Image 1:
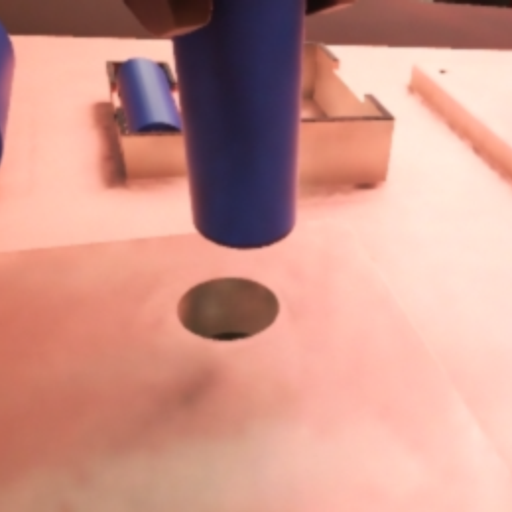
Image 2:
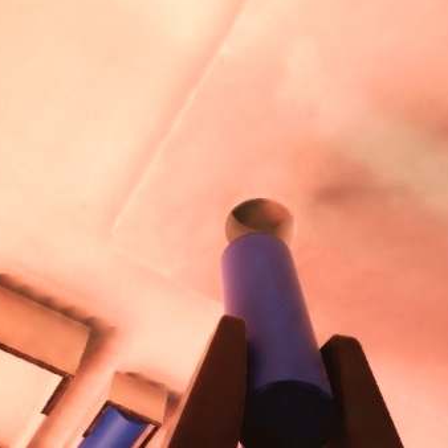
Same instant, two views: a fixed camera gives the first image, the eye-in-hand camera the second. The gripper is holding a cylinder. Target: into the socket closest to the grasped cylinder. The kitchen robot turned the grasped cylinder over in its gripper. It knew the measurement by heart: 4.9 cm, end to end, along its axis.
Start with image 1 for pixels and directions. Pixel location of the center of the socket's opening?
(229, 306)
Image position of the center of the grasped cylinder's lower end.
(245, 217)
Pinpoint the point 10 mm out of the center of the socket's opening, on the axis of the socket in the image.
(227, 261)
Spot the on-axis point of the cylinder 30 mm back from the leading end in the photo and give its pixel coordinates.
(239, 30)
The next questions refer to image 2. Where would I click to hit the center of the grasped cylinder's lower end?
(256, 263)
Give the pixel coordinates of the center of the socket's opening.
(260, 229)
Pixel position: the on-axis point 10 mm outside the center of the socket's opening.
(260, 252)
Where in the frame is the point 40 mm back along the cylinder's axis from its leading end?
(278, 384)
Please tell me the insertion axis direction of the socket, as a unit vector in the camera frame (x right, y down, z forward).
[0.05, -0.50, 0.87]
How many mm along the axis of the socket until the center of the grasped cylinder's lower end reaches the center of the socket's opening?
19.9 mm
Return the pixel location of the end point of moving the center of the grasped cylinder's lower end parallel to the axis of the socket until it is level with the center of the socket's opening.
(257, 217)
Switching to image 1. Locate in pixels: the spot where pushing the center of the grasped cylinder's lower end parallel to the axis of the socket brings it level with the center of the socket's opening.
(246, 313)
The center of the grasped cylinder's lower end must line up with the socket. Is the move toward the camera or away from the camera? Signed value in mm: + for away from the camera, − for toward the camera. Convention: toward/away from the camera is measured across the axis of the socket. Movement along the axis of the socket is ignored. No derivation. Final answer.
+2.2
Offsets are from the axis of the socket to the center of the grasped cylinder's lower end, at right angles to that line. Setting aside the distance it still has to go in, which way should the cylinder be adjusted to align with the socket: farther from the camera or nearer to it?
Farther
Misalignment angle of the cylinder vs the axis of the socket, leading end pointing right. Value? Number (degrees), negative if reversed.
+1
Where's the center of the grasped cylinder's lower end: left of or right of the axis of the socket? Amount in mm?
right, 3.0 mm
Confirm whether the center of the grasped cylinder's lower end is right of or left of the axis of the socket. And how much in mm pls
right, 3.0 mm
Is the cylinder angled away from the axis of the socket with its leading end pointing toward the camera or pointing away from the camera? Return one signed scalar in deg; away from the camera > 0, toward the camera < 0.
+8
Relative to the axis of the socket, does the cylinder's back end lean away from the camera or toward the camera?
toward
